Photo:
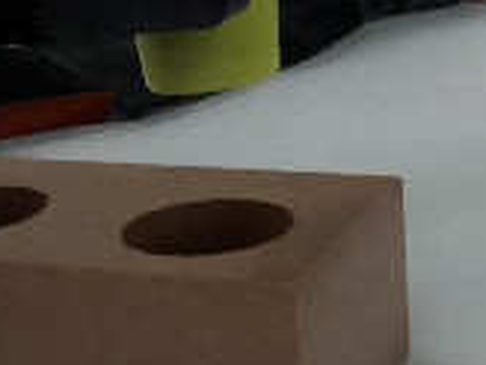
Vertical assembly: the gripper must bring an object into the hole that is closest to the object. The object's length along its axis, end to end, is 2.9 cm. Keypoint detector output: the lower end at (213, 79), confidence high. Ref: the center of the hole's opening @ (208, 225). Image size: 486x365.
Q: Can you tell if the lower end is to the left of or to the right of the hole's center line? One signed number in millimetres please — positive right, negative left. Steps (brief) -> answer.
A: Lower end at (213, 79), hole at (208, 225)
Gap along the axis ≈ 16.4 mm
Pushed straight in, it lands at (223, 212)
Its miss has a component of 16.5 px right
Scale that way ≈ 8.5 px/mm
Offset = 16.5 / 8.5 = 1.9 mm
Answer: 1.9
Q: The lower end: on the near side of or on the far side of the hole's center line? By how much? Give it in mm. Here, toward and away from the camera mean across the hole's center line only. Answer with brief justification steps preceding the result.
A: Lower end at (213, 79), hole at (208, 225)
Gap along the axis ≈ 16.4 mm
Pushed straight in, it lands at (223, 212)
Its miss has a component of 12.2 px to the far side
Scale that way ≈ 2.67 px/mm
Offset = 12.2 / 2.67 = 4.6 mm
Answer: Far side, 4.6 mm
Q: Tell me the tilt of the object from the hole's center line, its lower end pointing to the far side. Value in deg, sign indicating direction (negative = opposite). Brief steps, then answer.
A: If it were straight, the object would be seen about 78° from end-on
It's seen about 79° from end-on
Its rear end leans 79 - 78 = 1° to the far side, so its lower end points to the near side
Answer: -1
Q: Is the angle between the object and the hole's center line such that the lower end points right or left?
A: Right
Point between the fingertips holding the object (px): (189, 2)
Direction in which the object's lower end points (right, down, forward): [0.10, 0.97, 0.21]
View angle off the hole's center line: 71°
